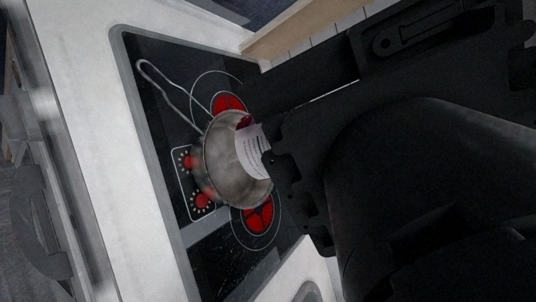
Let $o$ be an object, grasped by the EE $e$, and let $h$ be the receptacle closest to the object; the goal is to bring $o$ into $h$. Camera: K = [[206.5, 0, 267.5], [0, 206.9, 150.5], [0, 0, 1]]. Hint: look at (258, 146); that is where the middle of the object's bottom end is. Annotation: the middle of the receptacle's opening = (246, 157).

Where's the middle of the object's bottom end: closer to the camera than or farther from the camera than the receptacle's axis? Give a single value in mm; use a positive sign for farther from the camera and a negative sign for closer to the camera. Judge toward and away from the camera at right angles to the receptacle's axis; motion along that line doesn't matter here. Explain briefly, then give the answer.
Leading end at (258, 146), receptacle at (246, 157)
Gap along the axis ≈ 15.3 mm
Pushed straight in, it lands at (247, 149)
Its miss has a component of 3.0 px farther from the camera
Scale that way ≈ 0.68 px/mm
Offset = 3.0 / 0.68 = 4.4 mm
=> 4.4
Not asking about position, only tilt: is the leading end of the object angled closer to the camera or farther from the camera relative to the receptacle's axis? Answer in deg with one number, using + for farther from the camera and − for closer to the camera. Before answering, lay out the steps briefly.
Leading end at (258, 146)
10 mm back along its center line: (266, 144)
If it were straight, that would be at (266, 144)
The difference has a component of 0.1 px farther from the camera
At about 0.64 px/mm, that's 0.1 / 0.64 = 0.2 mm
Its rear end leans asin(0.2 / 10) = 1° that way, so its leading end points closer to the camera
=> -1
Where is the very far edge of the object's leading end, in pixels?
(276, 142)
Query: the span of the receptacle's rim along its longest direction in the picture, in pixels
97
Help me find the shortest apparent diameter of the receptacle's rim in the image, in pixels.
67
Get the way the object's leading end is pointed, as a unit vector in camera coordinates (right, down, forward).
[-0.79, 0.19, 0.58]
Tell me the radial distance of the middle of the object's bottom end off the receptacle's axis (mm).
8.4
